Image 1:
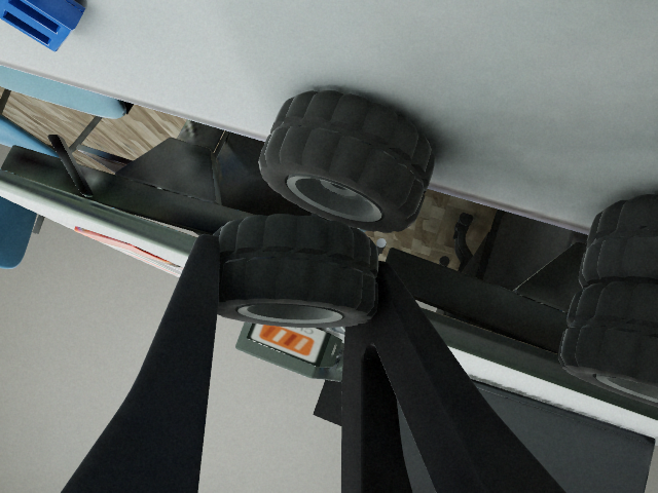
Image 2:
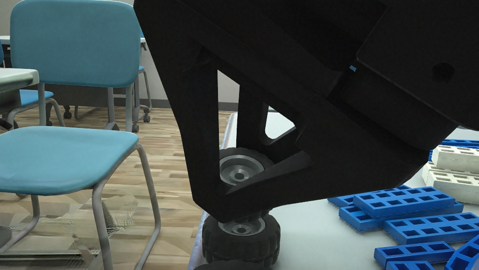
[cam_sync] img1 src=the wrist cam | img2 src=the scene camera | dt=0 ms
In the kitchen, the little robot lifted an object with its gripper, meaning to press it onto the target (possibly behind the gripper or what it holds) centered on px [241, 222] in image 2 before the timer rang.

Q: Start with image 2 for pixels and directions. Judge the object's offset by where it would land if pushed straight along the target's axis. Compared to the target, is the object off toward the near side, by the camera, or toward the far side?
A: Toward the far side, 4.5 mm.
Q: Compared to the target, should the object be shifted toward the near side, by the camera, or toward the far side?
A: Toward the near side, 4.5 mm.
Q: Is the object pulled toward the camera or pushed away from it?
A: pushed
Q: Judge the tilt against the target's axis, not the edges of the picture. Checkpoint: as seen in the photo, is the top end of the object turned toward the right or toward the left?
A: right
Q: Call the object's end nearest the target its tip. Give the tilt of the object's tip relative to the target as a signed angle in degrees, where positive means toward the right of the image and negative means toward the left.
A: -3°
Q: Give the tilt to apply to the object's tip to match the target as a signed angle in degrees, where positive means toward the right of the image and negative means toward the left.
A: +3°
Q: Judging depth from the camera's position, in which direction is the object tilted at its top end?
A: Toward the camera's position
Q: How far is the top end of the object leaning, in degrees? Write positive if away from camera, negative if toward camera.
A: -18°
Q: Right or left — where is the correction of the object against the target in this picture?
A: Right
